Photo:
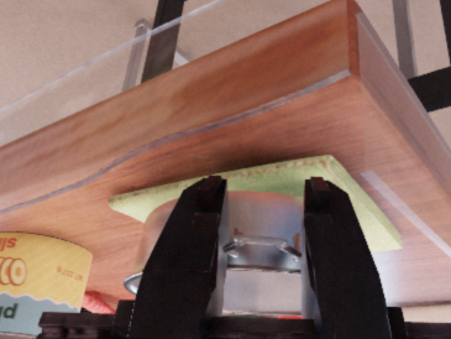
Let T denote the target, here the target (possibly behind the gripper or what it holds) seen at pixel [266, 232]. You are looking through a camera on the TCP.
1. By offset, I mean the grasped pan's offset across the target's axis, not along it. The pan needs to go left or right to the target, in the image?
Right
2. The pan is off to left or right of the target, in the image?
Left
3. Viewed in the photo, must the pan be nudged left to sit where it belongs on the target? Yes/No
No
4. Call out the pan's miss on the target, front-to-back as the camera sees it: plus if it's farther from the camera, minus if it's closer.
-25.4 mm
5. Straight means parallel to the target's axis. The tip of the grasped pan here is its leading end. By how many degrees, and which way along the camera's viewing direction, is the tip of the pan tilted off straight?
2° toward the camera
